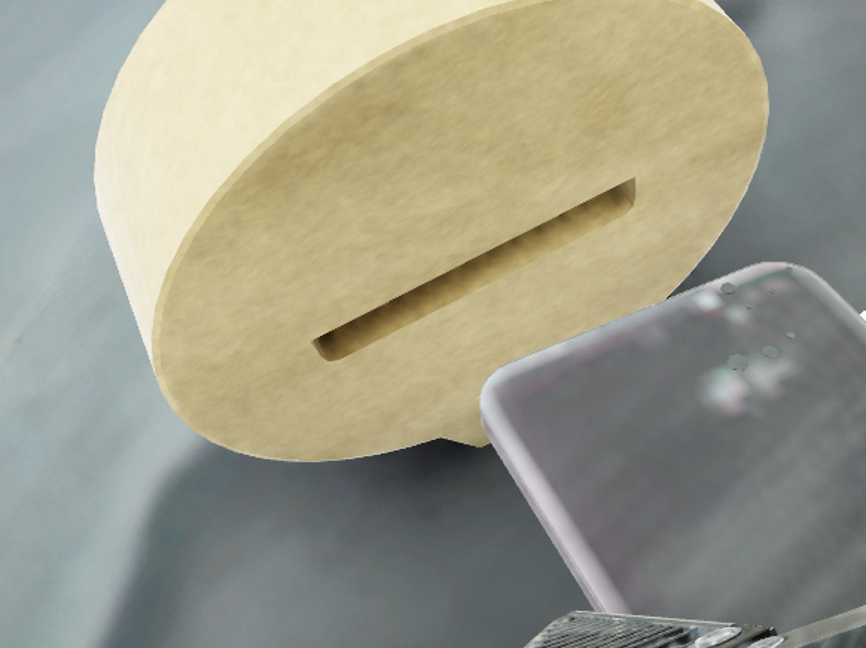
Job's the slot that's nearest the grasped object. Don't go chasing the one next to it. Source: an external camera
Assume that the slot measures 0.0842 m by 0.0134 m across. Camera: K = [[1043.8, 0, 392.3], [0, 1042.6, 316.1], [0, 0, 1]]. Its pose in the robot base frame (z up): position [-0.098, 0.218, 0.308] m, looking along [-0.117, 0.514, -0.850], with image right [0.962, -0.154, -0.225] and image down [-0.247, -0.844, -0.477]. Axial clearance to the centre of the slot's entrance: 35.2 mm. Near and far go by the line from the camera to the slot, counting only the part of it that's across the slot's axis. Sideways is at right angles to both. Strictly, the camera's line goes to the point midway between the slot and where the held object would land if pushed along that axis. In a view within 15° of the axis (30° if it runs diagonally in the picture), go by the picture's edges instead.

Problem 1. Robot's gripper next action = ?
Swing the grasped object's back end 4 degrees left and 7 degrees to the far side, pivoting on its leading end. Roll it 12 degrees counterclockwise, as seen from its back end. Shift the grasped object 22.5 mm left and 7.3 mm to the far side. Then push it straight in.

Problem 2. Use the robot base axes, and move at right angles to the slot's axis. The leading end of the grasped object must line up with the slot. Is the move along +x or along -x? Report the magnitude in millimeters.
20.1 mm -x

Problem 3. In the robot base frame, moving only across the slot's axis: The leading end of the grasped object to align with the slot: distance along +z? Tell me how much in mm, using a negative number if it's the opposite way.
-11.2

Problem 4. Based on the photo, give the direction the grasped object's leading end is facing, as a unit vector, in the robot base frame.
[-0.29, 0.95, -0.14]

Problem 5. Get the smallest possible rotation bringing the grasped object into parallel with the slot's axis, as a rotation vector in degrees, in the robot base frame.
[8, 2, -2]
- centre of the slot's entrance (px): (477, 273)
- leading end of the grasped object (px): (631, 323)
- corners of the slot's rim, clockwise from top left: (310, 340), (635, 176), (636, 208), (326, 366)
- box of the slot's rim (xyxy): [310, 176, 636, 366]
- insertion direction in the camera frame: [-0.39, -0.75, 0.53]
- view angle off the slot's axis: 58 degrees
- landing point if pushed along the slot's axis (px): (551, 206)
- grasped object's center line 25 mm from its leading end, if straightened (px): (696, 420)
